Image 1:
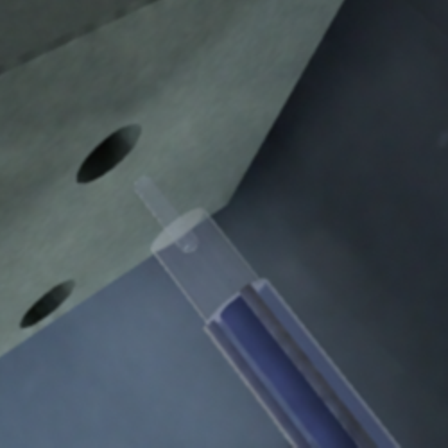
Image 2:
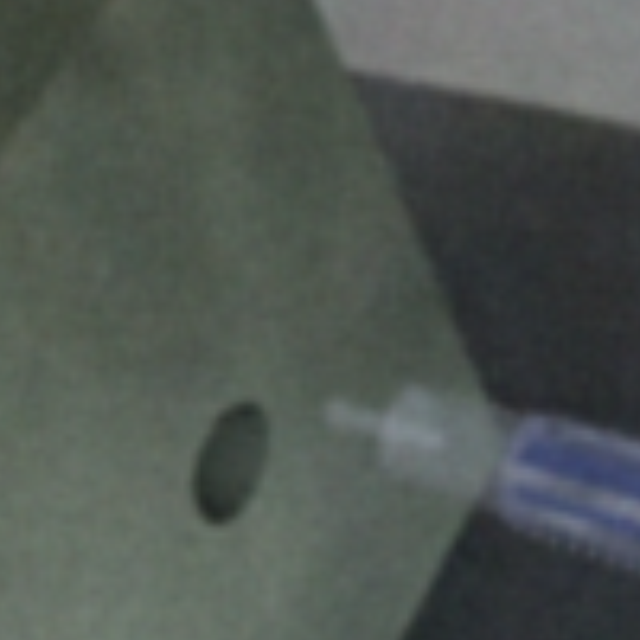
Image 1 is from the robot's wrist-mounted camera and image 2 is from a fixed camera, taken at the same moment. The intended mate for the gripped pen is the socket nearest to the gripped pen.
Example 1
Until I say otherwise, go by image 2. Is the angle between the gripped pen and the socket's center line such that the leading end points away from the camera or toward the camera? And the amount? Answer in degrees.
away, 4°

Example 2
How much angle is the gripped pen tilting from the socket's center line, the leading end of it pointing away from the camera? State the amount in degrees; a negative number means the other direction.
4
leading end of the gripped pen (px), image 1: (138, 178)
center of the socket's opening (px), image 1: (109, 153)
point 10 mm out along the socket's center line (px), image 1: (161, 211)
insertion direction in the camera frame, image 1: [-0.66, -0.68, 0.32]
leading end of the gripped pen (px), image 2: (325, 409)
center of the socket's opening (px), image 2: (232, 463)
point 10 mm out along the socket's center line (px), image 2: (336, 498)
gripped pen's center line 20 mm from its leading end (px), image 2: (547, 475)
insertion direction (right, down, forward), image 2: [-0.80, -0.34, 0.50]
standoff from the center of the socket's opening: 7 mm
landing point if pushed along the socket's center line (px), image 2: (253, 387)
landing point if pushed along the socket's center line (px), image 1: (101, 137)
